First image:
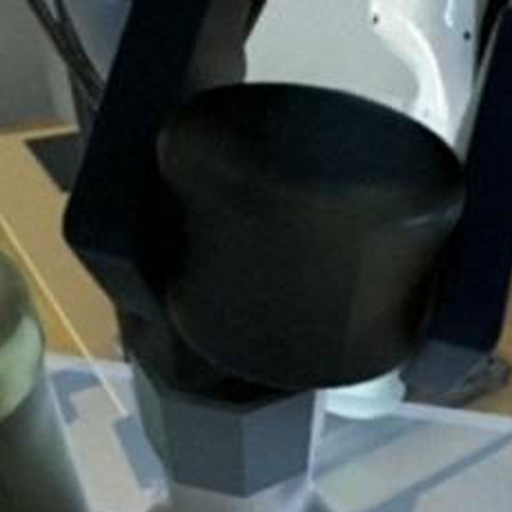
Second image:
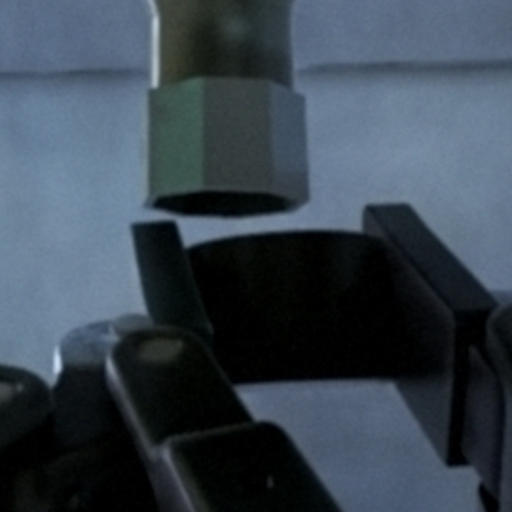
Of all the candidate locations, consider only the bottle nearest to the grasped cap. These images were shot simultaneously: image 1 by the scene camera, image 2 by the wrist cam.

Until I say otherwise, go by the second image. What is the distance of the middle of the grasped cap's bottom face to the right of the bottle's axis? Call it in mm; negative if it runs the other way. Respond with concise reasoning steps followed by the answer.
Leading end at (279, 247), bottle at (223, 205)
Gap along the axis ≈ 6.5 mm
Pushed straight on, it lands at (277, 204)
Its miss has a component of 54.0 px to the right
Scale that way ≈ 6.73 px/mm
Offset = 54.0 / 6.73 = 8.0 mm
Answer: 8.0
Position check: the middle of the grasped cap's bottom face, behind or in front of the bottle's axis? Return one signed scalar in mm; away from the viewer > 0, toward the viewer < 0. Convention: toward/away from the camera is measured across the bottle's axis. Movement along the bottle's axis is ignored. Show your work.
The second image: leading end at (279, 247), bottle at (223, 205)
The first image: leading end at (299, 305), bottle at (233, 341)
Let g be the gap along the axis, d the offset away from the second image's camera, and s the offset to the right in the second image
s ≈ 8.0 mm
In the second image it looks 6.3 mm out along the axis: 0.98 g + 0.18 d = 6.3
In the first image it looks 4.4 mm out along the axis: 0.76 g - 0.64 d - 0.08 s = 4.4
Solving: g = 6.5 mm, d = -0.2 mm
Answer: -0.2
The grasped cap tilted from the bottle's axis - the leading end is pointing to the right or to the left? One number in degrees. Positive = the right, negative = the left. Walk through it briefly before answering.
Leading end at (279, 247)
20 mm back along its center line: (293, 387)
If it were straight, that would be at (285, 388)
The difference has a component of 8.3 px to the right
At about 7.16 px/mm, that's 8.3 / 7.16 = 1.2 mm
Its tail end leans asin(1.2 / 20) = 3° that way, so its leading end points to the left
Answer: -3
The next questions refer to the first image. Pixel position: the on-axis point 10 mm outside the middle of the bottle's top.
(231, 274)
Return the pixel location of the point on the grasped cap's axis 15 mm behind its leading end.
(316, 187)
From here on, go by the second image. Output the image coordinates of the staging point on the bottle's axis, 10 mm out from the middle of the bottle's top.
(225, 271)
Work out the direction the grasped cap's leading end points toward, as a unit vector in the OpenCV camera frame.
[-0.04, -0.95, 0.32]
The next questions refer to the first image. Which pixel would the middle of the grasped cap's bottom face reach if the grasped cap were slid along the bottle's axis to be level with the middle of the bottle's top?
(296, 346)
